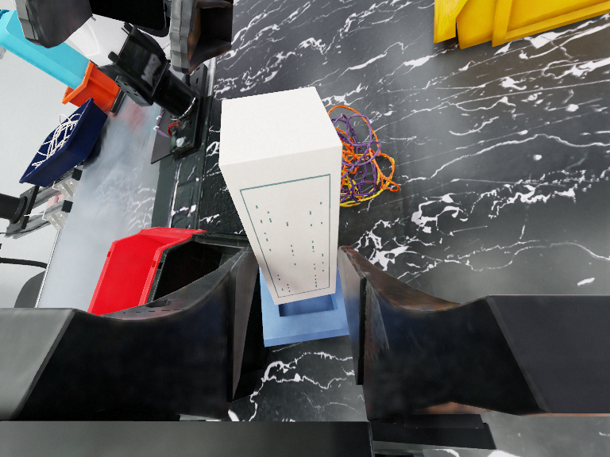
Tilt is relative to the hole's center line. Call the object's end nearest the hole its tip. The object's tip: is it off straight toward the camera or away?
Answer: Away, by 2.5°.

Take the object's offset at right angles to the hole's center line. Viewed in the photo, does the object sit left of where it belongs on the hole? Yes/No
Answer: Yes

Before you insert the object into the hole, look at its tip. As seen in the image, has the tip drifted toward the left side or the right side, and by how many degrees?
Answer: The right side, 8.2 degrees

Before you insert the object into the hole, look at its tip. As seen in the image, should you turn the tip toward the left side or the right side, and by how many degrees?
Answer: The left side, 8.2 degrees

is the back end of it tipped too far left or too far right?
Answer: left
